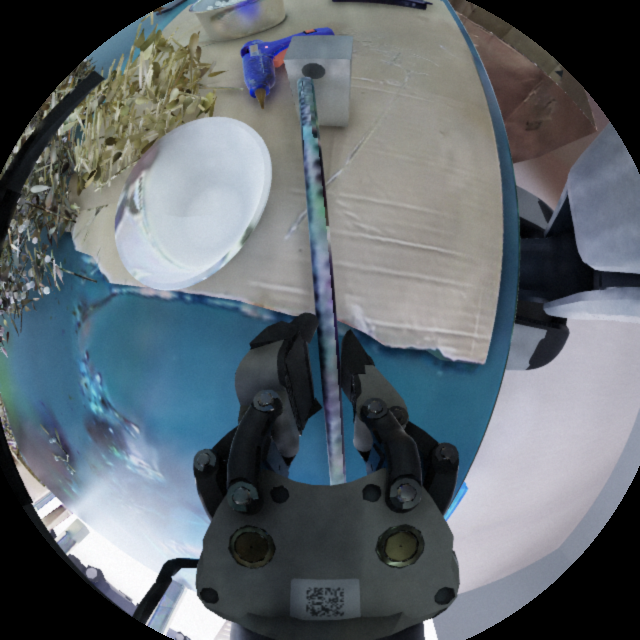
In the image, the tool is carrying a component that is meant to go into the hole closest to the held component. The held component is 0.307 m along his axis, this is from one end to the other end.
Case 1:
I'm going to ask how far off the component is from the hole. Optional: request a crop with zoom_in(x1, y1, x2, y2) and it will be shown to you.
zoom_in(240, 30, 340, 130)
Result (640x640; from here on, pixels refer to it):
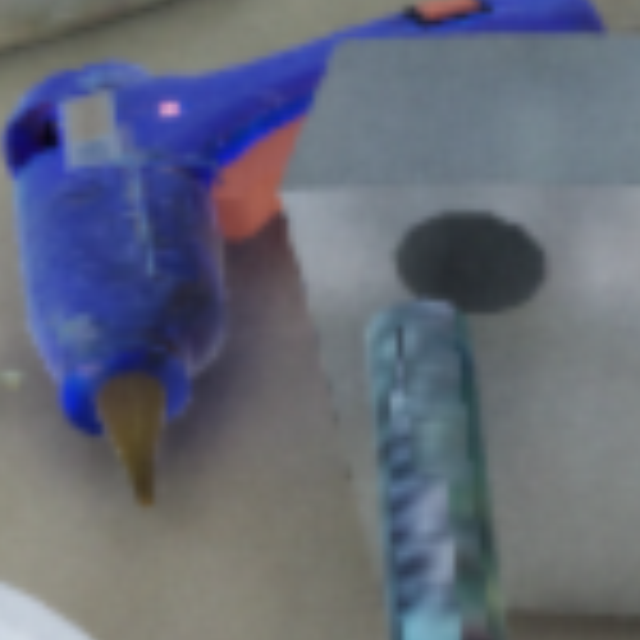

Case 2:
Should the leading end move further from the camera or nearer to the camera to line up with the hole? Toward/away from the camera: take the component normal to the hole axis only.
nearer

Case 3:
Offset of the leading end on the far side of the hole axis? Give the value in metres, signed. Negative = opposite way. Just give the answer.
0.0035

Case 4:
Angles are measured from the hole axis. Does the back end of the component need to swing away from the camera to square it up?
No

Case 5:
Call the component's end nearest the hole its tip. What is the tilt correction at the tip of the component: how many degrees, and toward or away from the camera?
2.9° away from the camera

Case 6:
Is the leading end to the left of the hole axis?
yes

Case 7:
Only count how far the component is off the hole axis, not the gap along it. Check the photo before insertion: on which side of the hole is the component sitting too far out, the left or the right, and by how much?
The left, 3.4 mm

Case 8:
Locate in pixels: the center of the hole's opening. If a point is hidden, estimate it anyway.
(470, 264)

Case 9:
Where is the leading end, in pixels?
(418, 333)

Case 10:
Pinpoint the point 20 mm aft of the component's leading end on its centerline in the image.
(431, 464)

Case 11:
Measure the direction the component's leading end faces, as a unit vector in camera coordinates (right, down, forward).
[-0.08, -0.98, -0.18]

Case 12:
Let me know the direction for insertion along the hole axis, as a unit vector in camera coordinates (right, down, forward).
[0.11, -0.99, -0.09]

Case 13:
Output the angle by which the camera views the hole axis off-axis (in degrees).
37.2

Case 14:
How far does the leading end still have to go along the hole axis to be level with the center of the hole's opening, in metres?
0.0095 m

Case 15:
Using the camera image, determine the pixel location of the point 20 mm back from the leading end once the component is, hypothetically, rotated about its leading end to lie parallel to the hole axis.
(389, 454)

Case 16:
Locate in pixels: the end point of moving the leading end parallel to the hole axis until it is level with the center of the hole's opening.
(431, 282)
